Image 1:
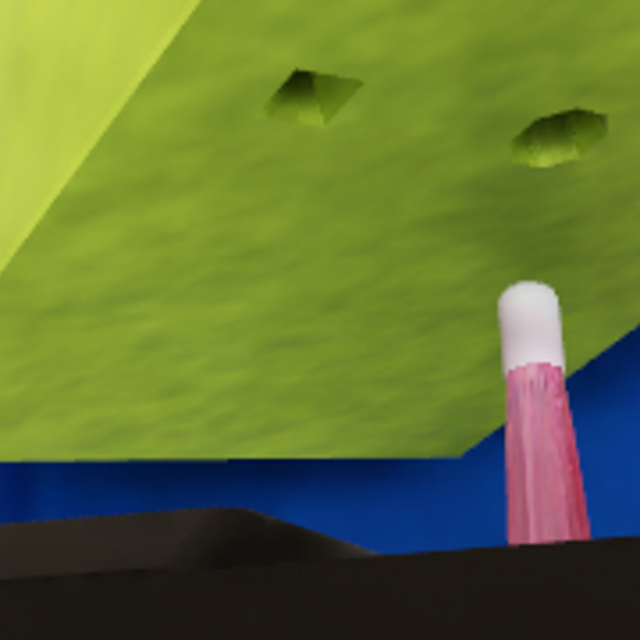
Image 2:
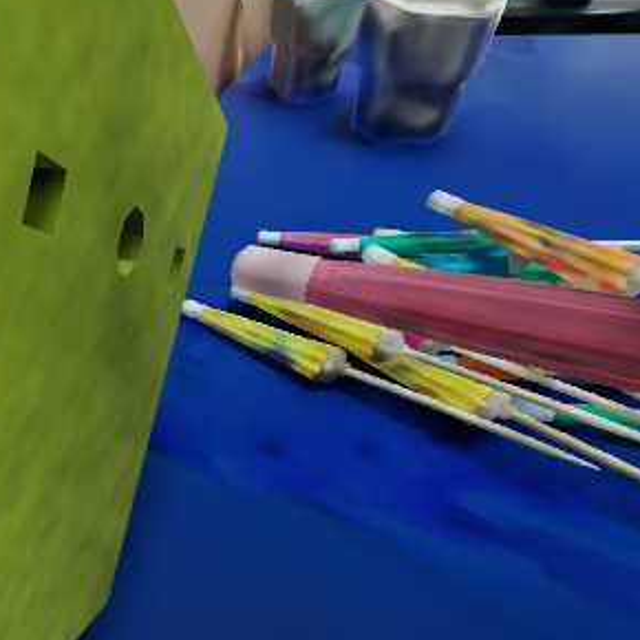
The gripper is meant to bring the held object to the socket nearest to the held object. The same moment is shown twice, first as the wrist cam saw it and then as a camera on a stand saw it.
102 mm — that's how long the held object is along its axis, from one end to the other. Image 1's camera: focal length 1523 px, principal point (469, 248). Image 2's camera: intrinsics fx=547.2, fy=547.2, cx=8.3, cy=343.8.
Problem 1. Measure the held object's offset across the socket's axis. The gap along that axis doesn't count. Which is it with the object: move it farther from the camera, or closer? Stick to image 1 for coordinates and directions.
Move it farther from the camera, 4.6 mm.

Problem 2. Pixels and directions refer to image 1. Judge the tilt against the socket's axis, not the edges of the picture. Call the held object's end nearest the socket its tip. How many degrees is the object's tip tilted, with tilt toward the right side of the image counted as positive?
10°

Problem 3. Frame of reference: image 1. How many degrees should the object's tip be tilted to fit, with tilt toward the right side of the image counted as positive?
-10°

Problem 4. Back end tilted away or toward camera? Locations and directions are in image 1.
toward

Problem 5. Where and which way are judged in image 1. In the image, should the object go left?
No
